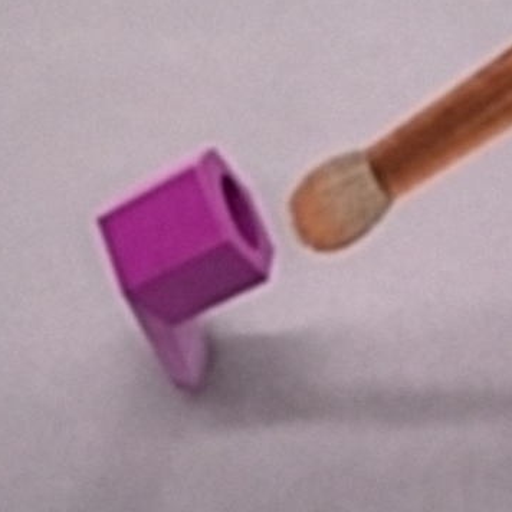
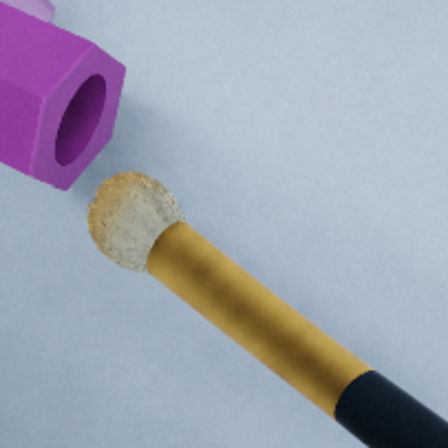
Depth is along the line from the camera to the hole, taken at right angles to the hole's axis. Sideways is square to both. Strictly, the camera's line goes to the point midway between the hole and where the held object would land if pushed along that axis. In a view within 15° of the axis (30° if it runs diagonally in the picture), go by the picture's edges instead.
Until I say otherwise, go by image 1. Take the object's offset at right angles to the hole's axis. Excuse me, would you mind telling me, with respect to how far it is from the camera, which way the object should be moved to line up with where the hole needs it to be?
Farther from the camera
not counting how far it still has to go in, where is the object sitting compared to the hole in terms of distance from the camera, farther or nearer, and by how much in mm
nearer, 5.2 mm
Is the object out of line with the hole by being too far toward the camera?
Yes
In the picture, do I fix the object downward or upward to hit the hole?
Fix it upward in the picture.
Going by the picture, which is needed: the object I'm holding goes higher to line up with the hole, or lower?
higher
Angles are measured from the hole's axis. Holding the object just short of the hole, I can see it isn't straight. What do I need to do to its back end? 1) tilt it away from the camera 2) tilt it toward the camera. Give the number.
1
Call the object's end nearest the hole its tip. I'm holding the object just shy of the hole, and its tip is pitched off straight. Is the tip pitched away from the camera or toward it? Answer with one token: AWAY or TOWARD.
AWAY
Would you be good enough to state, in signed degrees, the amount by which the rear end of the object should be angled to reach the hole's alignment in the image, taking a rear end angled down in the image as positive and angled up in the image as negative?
+7°
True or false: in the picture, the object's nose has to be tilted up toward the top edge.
True
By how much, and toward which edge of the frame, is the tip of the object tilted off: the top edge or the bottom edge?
7° toward the bottom edge
